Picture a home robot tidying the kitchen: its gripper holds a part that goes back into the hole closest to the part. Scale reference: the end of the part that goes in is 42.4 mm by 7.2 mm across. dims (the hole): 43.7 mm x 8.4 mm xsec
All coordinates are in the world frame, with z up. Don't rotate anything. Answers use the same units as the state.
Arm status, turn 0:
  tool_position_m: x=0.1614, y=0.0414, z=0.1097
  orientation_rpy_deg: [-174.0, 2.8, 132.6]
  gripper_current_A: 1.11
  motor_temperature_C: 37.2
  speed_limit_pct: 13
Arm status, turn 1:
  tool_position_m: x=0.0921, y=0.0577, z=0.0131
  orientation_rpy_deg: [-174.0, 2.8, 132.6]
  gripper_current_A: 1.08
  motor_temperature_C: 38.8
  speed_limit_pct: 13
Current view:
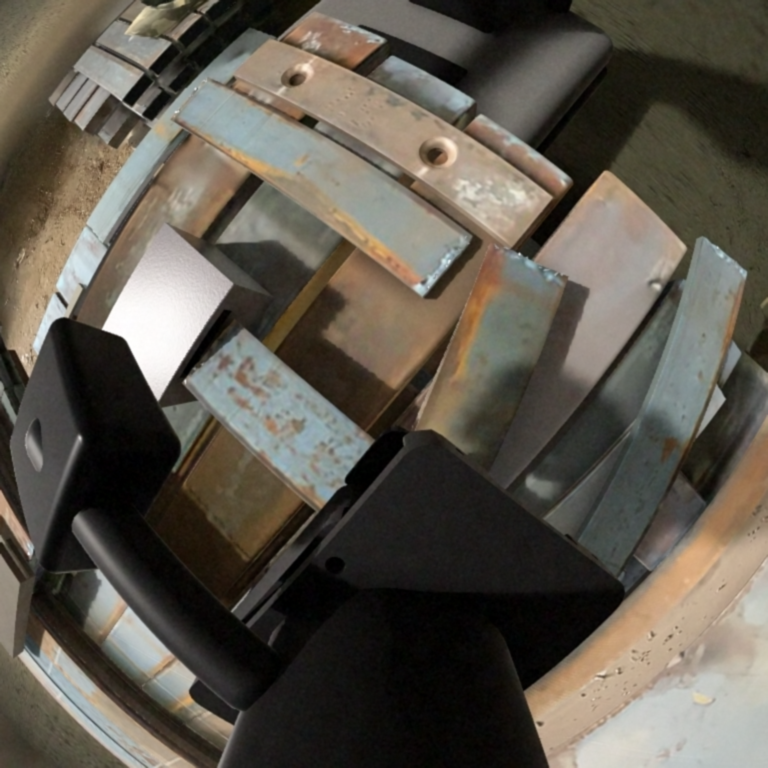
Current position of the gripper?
x=0.0921, y=0.0577, z=0.0131
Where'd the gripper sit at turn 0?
x=0.1614, y=0.0414, z=0.1097
